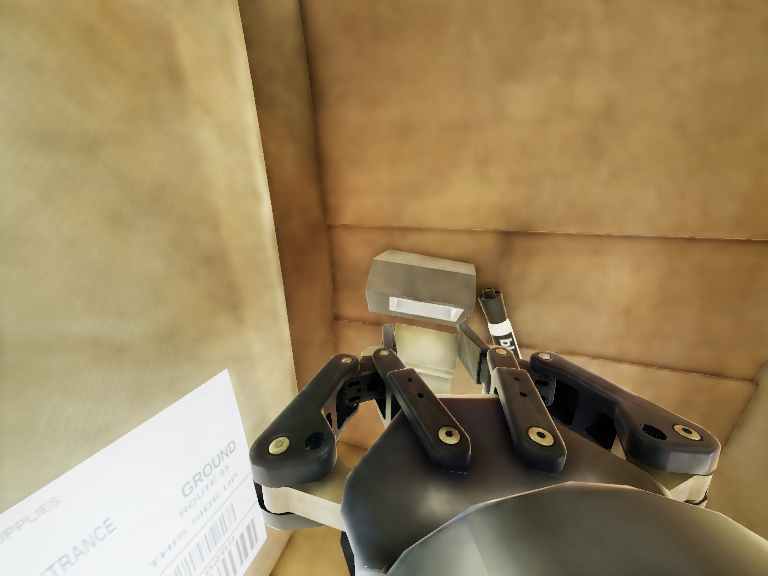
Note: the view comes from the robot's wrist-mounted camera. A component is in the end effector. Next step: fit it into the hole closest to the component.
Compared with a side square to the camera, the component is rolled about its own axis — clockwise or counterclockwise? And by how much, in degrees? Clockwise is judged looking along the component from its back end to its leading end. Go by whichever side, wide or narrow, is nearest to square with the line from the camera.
Clockwise, 5.3 degrees

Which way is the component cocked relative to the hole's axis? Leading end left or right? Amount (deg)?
Right, 0.8 degrees
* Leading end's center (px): [425, 332]
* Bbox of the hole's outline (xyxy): [394, 298, 457, 319]
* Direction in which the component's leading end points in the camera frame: [0.21, -0.86, 0.46]
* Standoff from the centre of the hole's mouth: 18.2 mm
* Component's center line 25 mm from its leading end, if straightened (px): [421, 368]
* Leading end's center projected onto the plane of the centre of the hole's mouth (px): [428, 309]
